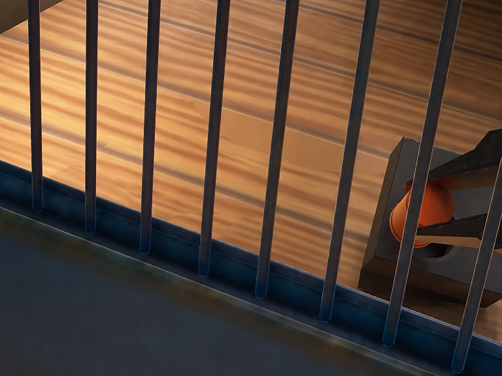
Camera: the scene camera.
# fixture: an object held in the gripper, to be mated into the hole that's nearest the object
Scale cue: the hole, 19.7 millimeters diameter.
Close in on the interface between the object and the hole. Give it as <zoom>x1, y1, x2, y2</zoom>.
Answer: <zoom>350, 170, 500, 320</zoom>
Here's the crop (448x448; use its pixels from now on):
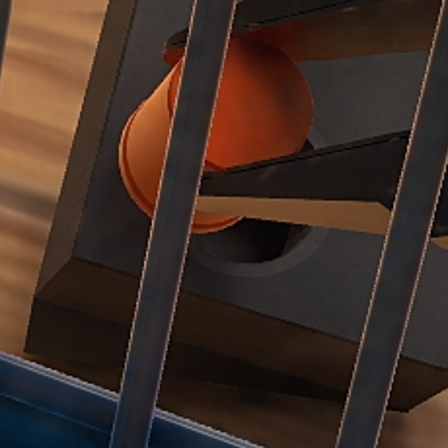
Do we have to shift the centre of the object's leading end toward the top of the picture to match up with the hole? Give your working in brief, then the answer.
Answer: Leading end at [192, 161], hole at [243, 182]
Gap along the axis ≈ 5.3 mm
Pushed straight in, it lands at [180, 173]
Its miss has a component of 7.5 px toward the top of the picture
Scale that way ≈ 8.21 px/mm
Offset = 7.5 / 8.21 = 0.9 mm
So: no
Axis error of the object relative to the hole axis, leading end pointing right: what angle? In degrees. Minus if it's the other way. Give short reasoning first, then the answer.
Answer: Leading end at [192, 161]
20 mm back along its center line: [233, 112]
If it were straight, that would be at [238, 114]
The difference has a component of 4.6 px left
At about 8.85 px/mm, that's 4.6 / 8.85 = 0.5 mm
Its tail end leans asin(0.5 / 20) = 1° that way, so its leading end points right
So: 1
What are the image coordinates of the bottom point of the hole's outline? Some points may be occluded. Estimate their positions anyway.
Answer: [247, 263]
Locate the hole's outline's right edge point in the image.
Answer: [324, 184]
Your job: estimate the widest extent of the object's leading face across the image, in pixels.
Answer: 152
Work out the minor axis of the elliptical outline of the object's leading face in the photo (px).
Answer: 140
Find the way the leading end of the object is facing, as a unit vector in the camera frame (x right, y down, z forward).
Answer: [-0.08, 0.30, 0.95]
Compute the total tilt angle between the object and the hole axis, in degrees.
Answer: 2
